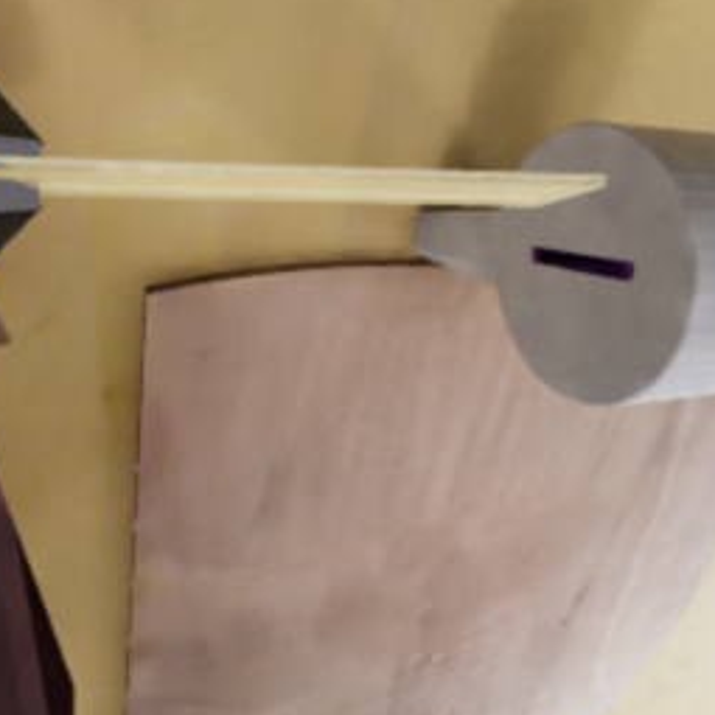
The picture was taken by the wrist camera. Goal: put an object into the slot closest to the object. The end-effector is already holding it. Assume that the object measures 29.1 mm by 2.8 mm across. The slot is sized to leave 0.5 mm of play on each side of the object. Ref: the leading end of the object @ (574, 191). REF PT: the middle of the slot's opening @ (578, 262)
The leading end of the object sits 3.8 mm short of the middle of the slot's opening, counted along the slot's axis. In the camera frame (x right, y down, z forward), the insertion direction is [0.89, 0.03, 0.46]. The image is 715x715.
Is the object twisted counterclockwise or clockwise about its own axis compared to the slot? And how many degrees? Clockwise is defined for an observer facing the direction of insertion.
13 deg counterclockwise
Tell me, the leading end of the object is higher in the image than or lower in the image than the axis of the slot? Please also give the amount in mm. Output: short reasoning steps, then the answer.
Leading end at (574, 191), slot at (578, 262)
Gap along the axis ≈ 3.8 mm
Pushed straight in, it lands at (586, 192)
Its miss has a component of 70.7 px up in the image
Scale that way ≈ 4.15 px/mm
Offset = 70.7 / 4.15 = 17.0 mm
Answer: 17.0 mm higher
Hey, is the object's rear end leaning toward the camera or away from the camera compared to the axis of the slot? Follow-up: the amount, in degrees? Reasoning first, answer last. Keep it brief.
If it were straight, the object would be seen about 48° from end-on
It's seen about 59° from end-on
Its rear end leans 59 - 48 = 11° away from the camera, so its leading end points toward the camera
Answer: 11 deg away
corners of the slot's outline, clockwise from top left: (538, 248), (625, 262), (624, 279), (537, 262)
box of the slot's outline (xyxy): [537, 248, 625, 279]
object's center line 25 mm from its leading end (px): (477, 188)
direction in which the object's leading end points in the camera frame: [0.96, 0.02, 0.28]
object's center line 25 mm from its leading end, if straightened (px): (488, 187)
